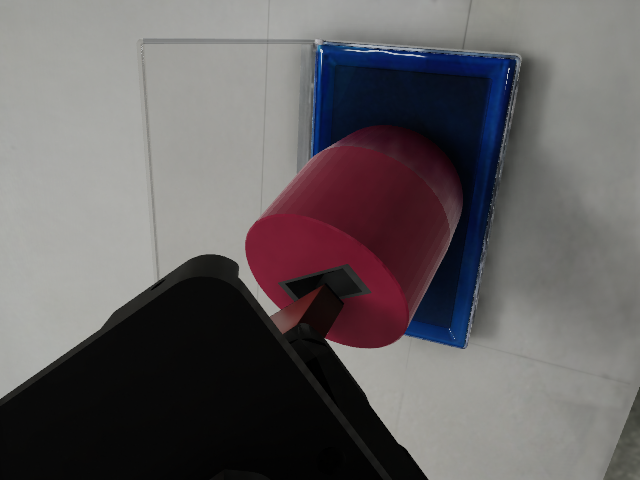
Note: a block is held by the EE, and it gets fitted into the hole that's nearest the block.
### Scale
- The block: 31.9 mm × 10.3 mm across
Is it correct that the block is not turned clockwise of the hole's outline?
Yes
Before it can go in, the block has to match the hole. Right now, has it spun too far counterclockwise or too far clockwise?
counterclockwise
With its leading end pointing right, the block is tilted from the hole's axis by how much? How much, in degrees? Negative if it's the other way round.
0
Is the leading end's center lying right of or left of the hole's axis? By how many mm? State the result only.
left, 0.2 mm
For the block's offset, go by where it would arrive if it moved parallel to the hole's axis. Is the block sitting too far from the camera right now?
Yes
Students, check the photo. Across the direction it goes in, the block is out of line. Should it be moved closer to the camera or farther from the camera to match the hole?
Closer
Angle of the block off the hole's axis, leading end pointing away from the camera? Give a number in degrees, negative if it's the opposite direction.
+16
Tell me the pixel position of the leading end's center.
(305, 310)
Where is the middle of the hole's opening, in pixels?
(321, 287)
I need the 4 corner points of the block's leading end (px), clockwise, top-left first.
(269, 315), (326, 281), (345, 303), (287, 335)
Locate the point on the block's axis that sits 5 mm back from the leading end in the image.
(299, 318)
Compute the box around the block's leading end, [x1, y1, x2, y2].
[269, 281, 345, 335]
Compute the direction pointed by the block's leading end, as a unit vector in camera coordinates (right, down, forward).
[0.38, -0.49, 0.79]
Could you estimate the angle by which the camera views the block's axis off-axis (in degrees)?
45°
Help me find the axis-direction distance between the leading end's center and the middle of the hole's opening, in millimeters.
6.9 mm
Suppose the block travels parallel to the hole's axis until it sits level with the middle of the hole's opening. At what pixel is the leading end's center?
(315, 296)
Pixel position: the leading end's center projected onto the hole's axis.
(312, 301)
